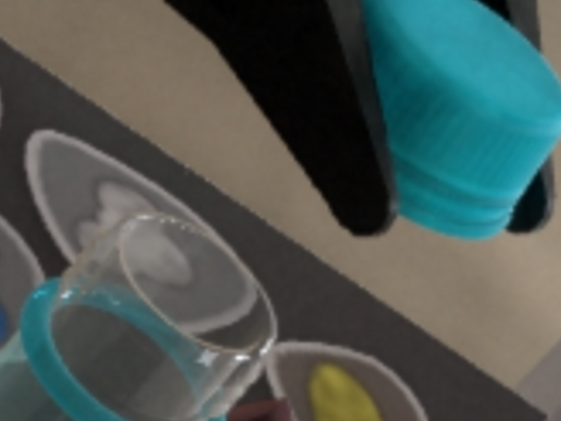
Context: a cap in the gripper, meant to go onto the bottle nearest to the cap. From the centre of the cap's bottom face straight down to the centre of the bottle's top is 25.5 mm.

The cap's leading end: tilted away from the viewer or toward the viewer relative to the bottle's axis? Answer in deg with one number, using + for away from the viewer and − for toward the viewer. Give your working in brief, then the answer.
If it were straight, the cap would be seen about 64° from end-on
It's seen about 67° from end-on
Its tail end leans 67 - 64 = 3° away from the viewer, so its leading end points toward the viewer
Answer: -3

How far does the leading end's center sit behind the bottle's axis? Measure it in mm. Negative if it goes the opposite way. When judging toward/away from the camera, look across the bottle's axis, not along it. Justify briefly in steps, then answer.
Leading end at (395, 152), bottle at (195, 284)
Gap along the axis ≈ 25.5 mm
Pushed straight on, it lands at (276, 290)
Its miss has a component of 47.9 px away from the viewer
Scale that way ≈ 3.99 px/mm
Offset = 47.9 / 3.99 = 12.0 mm
Answer: 12.0

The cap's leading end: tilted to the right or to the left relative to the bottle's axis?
right

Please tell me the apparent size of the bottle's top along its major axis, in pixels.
197

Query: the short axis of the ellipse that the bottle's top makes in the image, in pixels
98

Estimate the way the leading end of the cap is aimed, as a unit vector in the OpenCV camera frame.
[-0.56, 0.71, 0.42]

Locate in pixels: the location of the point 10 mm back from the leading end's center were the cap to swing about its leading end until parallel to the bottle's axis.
(444, 95)
